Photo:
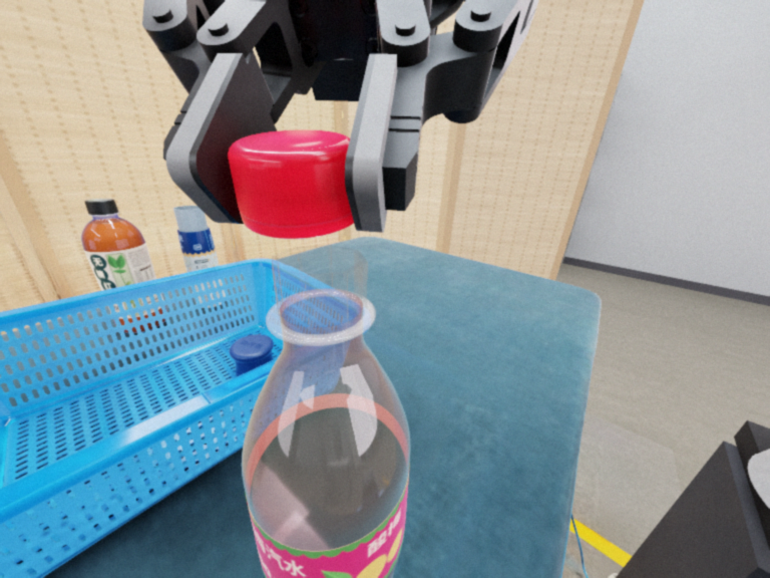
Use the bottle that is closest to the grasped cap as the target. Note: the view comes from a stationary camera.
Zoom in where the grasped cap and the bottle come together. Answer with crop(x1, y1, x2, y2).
crop(190, 130, 390, 330)
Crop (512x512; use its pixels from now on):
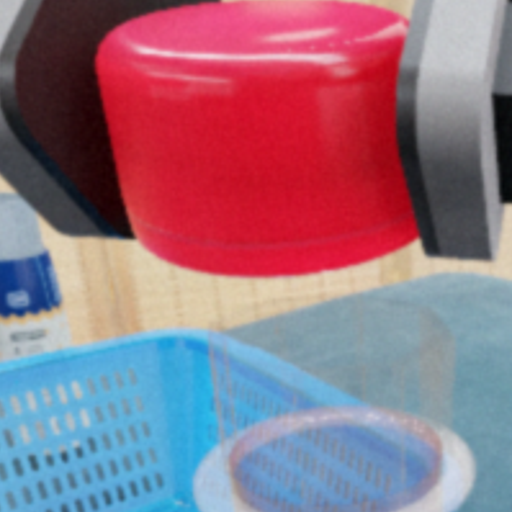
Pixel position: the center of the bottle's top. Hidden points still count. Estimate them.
(331, 328)
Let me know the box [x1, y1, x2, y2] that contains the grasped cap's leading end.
[134, 156, 445, 280]
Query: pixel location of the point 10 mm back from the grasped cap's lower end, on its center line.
(278, 111)
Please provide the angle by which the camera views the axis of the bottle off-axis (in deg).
71
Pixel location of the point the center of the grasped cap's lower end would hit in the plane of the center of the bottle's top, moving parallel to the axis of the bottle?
(303, 313)
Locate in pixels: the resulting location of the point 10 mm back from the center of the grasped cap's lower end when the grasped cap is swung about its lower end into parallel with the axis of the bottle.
(287, 107)
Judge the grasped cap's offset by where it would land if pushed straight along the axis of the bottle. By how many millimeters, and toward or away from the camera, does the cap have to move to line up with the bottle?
5.5 mm toward the camera.
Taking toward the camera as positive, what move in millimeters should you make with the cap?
5.5 mm
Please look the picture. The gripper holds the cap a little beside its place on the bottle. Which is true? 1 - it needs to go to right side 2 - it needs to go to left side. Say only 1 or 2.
1
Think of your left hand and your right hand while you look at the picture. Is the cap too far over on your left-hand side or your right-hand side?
It's too far over on the left-hand side.
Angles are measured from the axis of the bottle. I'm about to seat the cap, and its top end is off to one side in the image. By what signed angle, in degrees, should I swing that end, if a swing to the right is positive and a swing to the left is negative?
5°
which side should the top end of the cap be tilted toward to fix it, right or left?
right
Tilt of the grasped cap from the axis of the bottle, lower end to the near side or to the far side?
far side
